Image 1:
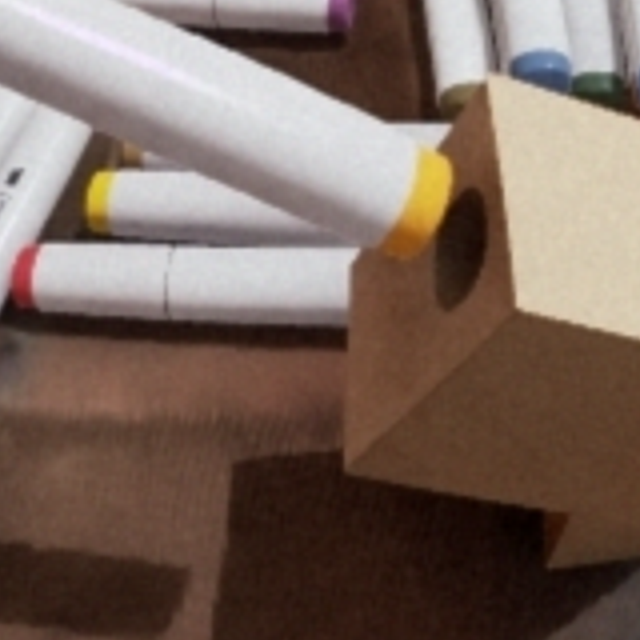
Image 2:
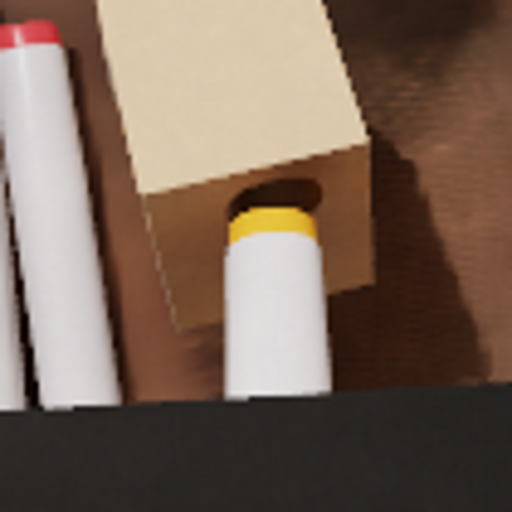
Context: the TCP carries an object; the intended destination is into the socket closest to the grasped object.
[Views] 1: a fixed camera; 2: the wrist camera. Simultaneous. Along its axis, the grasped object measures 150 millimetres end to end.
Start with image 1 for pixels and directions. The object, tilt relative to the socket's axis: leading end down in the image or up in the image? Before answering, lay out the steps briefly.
Leading end at (429, 210)
50 mm back along its center line: (81, 53)
If it were straight, that would be at (60, 111)
The difference has a component of 62.8 px up in the image
At about 7.99 px/mm, that's 62.8 / 7.99 = 7.9 mm
Its tail end leans asin(7.9 / 50) = 9° that way, so its leading end points down in the image
So: Down

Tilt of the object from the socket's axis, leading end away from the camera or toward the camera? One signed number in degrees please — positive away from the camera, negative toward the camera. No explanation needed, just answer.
-7

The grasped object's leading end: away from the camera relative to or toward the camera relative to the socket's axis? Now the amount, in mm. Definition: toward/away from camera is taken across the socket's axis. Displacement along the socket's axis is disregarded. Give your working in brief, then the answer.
Image 1: leading end at (429, 210), socket at (459, 248)
Image 2: leading end at (272, 226), socket at (275, 203)
Let g be the gap along the axis, d the offset away from image 1's camera, and s the offset downward in image 1
s ≈ -3.8 mm
In image 1 it looks 5.2 mm out along the axis: 0.9 g + 0.43 d + 0.01 s = 5.2
In image 2 it looks -1.4 mm across the axis (right is positive): -0.72 d + 0.7 s = -1.4
Solving: g = 6.7 mm, d = -1.7 mm
So: 1.7 mm toward
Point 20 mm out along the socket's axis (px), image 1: (325, 213)
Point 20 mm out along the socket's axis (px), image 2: (303, 302)
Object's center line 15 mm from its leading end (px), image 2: (275, 304)
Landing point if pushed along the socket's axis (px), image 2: (263, 194)
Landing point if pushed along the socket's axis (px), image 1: (472, 222)

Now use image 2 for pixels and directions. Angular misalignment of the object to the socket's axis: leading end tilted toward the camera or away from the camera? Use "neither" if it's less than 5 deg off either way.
neither
